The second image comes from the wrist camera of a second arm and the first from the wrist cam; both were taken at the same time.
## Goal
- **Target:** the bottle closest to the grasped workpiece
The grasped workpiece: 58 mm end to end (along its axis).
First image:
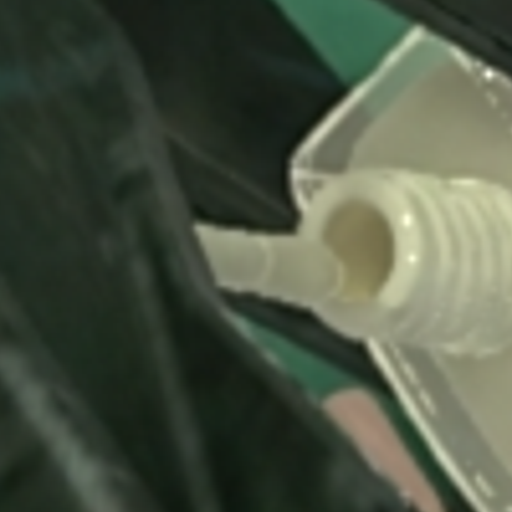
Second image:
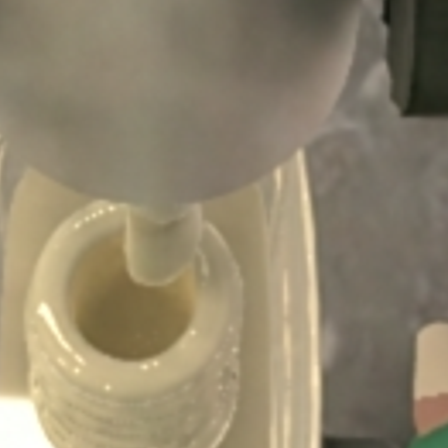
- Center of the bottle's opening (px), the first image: (354, 250)
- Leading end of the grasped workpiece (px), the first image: (333, 275)
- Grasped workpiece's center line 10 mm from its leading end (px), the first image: (247, 262)
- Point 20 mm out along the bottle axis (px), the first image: (172, 215)
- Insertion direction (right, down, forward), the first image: [0.59, 0.24, 0.77]
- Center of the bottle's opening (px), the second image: (132, 294)
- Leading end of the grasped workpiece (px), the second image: (165, 264)
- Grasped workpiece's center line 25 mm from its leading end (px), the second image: (157, 44)
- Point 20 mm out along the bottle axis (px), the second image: (124, 146)
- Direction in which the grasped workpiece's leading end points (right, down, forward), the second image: [0.01, 0.26, 0.97]
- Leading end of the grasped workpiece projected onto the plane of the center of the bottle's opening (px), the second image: (165, 273)
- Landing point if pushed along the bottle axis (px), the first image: (345, 277)
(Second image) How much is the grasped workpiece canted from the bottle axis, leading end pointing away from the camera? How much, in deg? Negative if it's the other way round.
-1
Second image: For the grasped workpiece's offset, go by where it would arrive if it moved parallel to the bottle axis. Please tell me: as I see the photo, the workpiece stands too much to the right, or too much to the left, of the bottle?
Too much to the right
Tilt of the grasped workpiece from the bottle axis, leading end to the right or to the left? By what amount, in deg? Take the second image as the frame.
0°
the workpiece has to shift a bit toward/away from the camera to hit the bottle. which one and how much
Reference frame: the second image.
toward, 1.0 mm
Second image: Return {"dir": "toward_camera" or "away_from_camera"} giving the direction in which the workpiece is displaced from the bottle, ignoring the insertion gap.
{"dir": "away_from_camera"}
